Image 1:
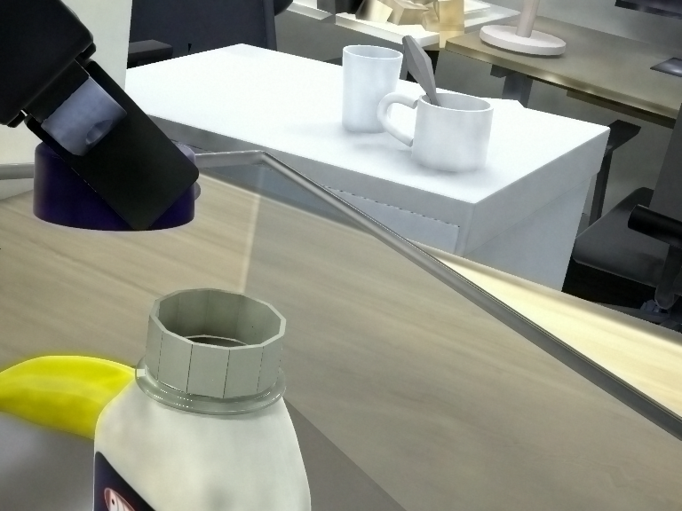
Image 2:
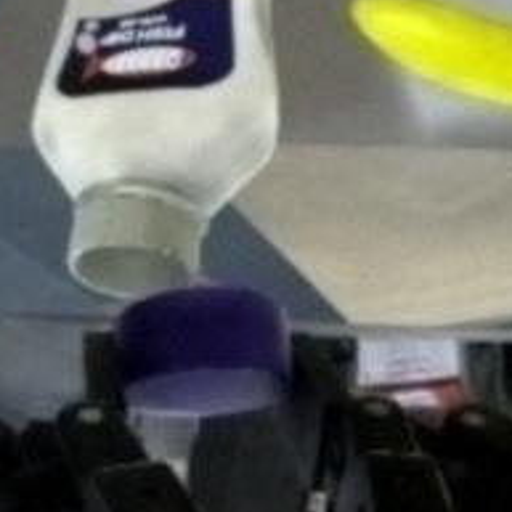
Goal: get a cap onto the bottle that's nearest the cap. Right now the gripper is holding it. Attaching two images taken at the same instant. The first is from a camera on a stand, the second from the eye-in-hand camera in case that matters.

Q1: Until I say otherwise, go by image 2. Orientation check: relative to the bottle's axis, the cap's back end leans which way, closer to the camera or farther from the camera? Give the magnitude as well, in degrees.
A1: 0°
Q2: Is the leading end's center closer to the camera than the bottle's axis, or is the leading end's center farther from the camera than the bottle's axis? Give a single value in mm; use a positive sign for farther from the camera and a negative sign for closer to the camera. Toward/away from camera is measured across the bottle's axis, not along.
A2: -25.6
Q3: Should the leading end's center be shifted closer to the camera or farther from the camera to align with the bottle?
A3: farther
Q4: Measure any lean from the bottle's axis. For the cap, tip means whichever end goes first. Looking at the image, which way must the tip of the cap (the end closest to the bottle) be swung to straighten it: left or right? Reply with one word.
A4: right
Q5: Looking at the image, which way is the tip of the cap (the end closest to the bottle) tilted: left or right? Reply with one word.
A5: left
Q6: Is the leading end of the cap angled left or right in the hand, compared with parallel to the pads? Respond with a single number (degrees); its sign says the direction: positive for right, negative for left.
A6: 0
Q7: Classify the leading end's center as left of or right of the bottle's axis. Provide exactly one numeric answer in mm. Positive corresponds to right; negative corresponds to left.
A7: 18.3
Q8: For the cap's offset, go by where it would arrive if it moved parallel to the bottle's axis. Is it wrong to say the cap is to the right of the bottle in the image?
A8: No
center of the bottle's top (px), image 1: (219, 316)
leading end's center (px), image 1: (114, 214)
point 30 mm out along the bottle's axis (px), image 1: (232, 211)
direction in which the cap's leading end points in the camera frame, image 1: [-0.08, 0.97, 0.24]
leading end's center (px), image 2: (198, 322)
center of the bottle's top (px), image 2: (131, 273)
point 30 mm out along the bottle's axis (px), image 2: (116, 376)
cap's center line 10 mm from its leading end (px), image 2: (201, 363)
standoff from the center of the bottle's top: 22.0 mm
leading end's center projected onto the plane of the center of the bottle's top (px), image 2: (206, 238)
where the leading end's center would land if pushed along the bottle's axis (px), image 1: (107, 290)
